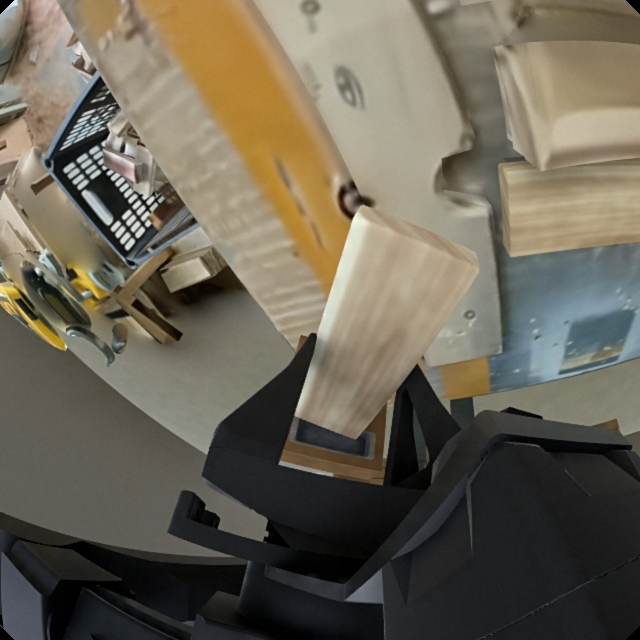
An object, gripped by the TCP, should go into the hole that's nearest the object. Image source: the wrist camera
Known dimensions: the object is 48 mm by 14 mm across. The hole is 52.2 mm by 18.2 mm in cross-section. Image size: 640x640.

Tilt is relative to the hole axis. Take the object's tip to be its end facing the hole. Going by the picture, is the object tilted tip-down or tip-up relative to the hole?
tip-down

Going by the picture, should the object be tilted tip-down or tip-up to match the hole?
tip-up

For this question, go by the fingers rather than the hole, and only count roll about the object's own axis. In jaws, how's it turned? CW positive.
+9°

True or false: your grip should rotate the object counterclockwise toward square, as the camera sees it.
True

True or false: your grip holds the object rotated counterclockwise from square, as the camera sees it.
False

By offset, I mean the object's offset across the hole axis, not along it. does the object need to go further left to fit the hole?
no

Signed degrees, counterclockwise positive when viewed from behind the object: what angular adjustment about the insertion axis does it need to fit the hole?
+9

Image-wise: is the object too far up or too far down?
Too far up
